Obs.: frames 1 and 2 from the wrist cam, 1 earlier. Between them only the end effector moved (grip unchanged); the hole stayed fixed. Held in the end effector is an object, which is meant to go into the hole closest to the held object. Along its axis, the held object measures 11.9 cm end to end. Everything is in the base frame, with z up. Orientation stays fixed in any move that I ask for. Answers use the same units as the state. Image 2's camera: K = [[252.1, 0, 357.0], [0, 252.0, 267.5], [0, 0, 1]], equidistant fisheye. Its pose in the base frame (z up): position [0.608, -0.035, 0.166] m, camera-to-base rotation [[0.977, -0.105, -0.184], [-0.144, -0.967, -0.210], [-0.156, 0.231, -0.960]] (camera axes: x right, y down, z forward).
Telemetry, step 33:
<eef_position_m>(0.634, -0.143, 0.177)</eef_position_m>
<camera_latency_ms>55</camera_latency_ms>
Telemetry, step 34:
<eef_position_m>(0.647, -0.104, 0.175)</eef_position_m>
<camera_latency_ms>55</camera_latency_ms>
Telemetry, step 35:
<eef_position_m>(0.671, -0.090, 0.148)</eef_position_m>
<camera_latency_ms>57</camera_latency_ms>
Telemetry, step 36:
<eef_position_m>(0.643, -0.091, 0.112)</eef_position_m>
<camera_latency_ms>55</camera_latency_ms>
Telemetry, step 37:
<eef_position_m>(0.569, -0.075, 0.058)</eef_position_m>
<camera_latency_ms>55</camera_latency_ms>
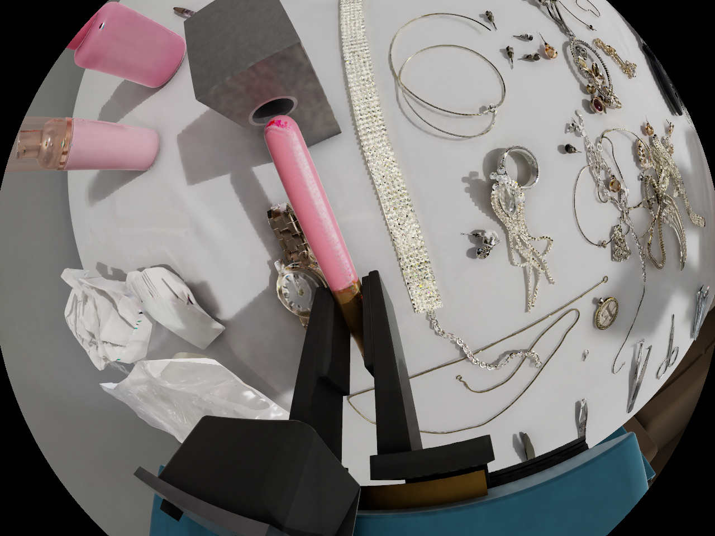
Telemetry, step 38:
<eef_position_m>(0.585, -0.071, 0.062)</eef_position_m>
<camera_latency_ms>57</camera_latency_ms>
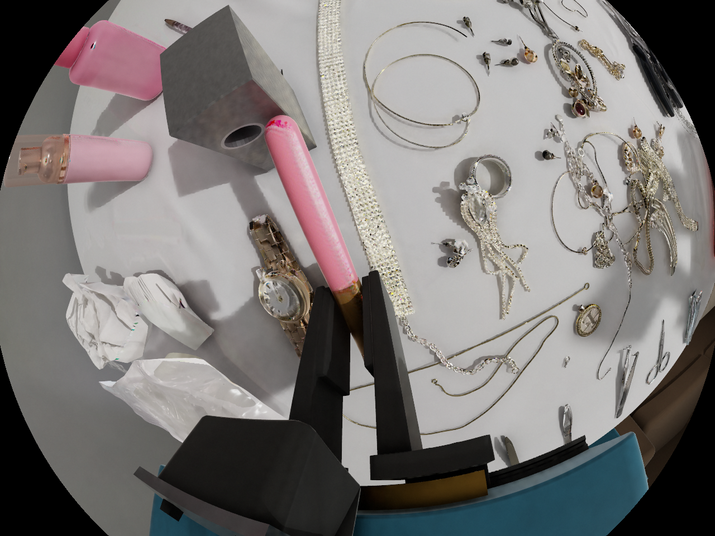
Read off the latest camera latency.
57 ms
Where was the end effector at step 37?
(0.569, -0.075, 0.058)
